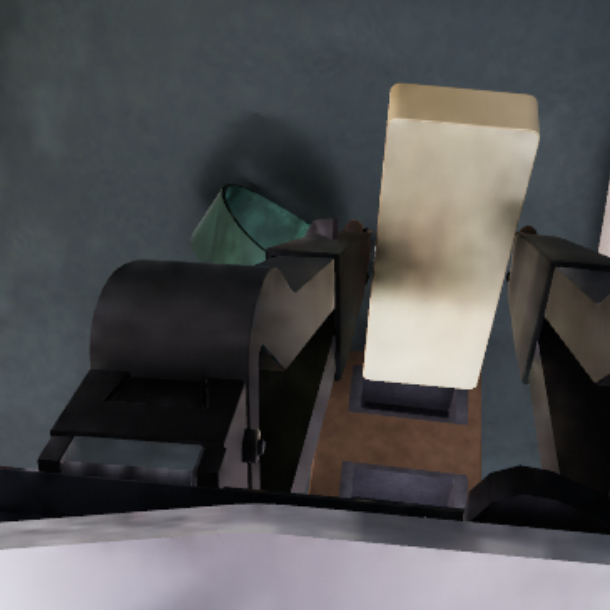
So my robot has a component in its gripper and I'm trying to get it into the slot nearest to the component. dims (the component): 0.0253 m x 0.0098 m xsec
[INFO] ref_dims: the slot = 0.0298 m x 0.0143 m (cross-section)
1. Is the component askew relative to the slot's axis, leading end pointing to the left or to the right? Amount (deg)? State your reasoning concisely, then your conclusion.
Leading end at (419, 367)
50 mm back along its center line: (446, 212)
If it were straight, that would be at (453, 212)
The difference has a component of 6.6 px to the left
At about 5.36 px/mm, that's 6.6 / 5.36 = 1.2 mm
Its back end leans asin(1.2 / 50) = 1° that way, so its leading end points to the right
=> 1° right

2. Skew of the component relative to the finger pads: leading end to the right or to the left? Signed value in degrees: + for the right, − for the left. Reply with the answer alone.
-3

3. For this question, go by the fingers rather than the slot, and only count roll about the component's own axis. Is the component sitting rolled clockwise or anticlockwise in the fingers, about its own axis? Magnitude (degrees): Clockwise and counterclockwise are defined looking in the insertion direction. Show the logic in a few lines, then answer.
Across its leading end, its midline runs from (364, 362) to (475, 372)
Square in the fingers, that would run from (364, 361) to (475, 373)
So it's rolled about 1° anticlockwise
=> 1° anticlockwise

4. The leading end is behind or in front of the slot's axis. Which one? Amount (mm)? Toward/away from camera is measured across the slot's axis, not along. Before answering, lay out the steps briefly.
Leading end at (419, 367), slot at (403, 495)
Gap along the axis ≈ 73.3 mm
Pushed straight in, it lands at (387, 516)
Its miss has a component of 24.1 px toward the viewer
Scale that way ≈ 3.16 px/mm
Offset = 24.1 / 3.16 = 7.6 mm
=> 7.6 mm in front

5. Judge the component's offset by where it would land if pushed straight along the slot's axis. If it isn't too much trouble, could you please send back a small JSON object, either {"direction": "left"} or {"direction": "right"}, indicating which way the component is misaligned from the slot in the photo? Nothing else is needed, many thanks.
{"direction": "left"}

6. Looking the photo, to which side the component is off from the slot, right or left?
Left

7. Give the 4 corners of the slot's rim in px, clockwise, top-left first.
(354, 467), (454, 479), (453, 523), (349, 511)

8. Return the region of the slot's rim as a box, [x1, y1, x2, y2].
[349, 467, 454, 523]

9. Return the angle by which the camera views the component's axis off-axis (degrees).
36

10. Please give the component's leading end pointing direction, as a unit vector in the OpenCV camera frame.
[-0.06, 0.66, 0.75]

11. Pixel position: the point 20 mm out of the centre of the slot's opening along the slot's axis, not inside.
(411, 460)

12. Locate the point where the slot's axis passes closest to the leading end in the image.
(438, 344)
